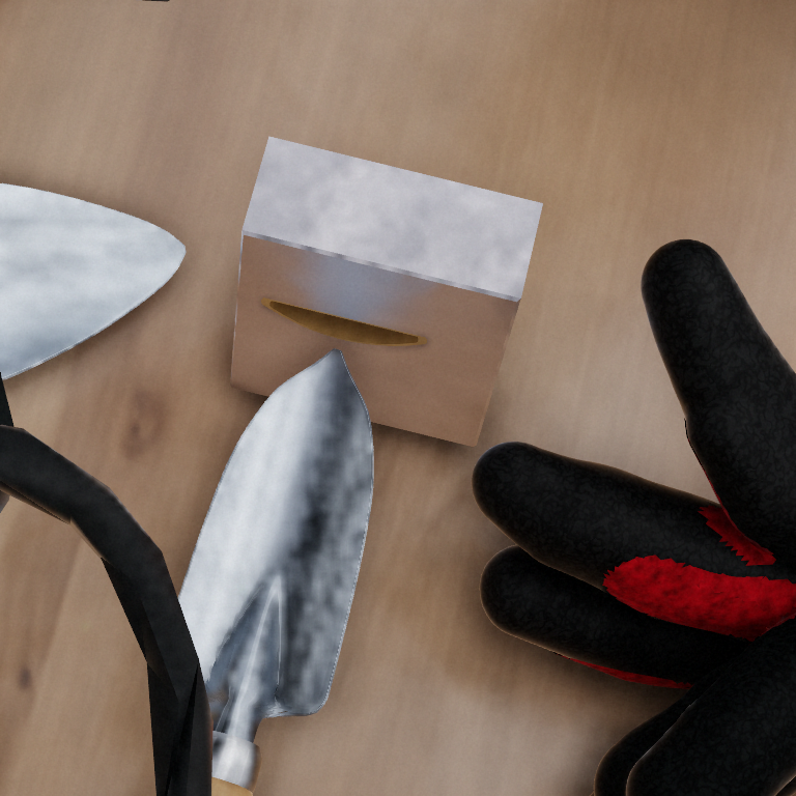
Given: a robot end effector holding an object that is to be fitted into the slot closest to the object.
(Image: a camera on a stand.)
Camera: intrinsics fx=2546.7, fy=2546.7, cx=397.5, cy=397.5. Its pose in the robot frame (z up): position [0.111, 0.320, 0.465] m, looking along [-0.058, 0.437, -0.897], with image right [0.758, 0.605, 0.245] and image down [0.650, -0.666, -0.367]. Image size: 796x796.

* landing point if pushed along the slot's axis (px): (339, 343)

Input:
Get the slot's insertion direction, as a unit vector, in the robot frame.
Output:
[-0.43, 0.90, 0.00]
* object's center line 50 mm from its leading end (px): (265, 599)

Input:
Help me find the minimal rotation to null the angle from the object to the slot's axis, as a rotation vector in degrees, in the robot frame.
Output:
[-6, -3, 0]
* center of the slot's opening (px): (342, 328)

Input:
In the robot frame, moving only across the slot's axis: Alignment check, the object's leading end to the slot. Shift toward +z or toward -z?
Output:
+z

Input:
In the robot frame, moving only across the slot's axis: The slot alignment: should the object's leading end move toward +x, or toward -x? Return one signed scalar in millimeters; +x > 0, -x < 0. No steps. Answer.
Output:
-0.7
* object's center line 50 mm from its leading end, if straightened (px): (273, 591)
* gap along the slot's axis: 1.4 mm

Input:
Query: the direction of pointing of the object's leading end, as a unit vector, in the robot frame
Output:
[-0.42, 0.90, 0.13]

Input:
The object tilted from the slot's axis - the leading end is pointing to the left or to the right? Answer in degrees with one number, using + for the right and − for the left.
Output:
1

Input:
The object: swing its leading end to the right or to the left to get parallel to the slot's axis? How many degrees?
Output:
left, 1°

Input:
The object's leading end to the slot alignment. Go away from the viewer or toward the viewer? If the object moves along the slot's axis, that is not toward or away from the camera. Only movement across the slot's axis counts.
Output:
toward
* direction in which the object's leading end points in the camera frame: [0.26, -0.92, 0.31]

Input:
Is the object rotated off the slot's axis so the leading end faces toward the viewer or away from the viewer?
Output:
toward

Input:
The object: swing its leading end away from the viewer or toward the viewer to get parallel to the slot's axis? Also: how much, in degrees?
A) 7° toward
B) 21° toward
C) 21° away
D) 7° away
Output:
D
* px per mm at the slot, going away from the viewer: 2.4
